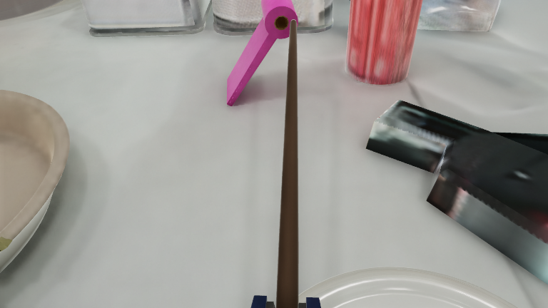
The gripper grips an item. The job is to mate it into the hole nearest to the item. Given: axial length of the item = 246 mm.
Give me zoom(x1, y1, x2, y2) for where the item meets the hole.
zoom(240, 0, 340, 100)
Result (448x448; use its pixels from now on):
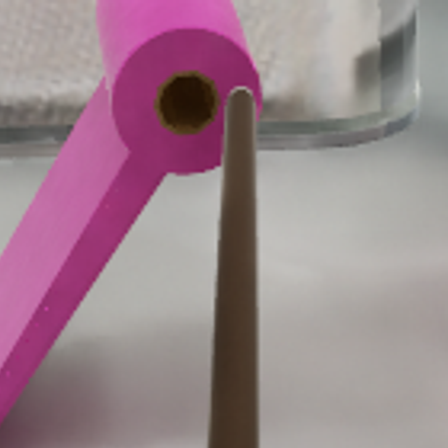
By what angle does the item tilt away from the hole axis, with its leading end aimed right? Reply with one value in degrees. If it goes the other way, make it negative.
10
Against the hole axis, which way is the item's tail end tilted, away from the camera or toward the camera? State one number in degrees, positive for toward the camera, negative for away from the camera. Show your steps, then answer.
If it were straight, the item would be seen about 22° from end-on
It's seen about 30° from end-on
Its tail end leans 30 - 22 = 8° away from the camera, so its leading end points toward the camera
Answer: -8
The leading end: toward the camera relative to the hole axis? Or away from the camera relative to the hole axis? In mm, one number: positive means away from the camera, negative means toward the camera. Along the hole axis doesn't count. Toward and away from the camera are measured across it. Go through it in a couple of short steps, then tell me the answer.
Leading end at (241, 97), hole at (187, 103)
Gap along the axis ≈ 10.4 mm
Pushed straight in, it lands at (232, 69)
Its miss has a component of 17.2 px toward the camera
Scale that way ≈ 6.97 px/mm
Offset = 17.2 / 6.97 = 2.5 mm
Answer: -2.5
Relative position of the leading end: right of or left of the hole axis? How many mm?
right, 7.3 mm
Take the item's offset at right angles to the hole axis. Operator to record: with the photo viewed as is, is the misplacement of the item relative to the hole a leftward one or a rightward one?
Rightward
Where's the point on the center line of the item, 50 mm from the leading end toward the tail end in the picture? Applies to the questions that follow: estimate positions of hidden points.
(236, 323)
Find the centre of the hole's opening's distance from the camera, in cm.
26.4 cm
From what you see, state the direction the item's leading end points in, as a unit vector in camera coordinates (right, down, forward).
[0.04, -0.75, 0.66]
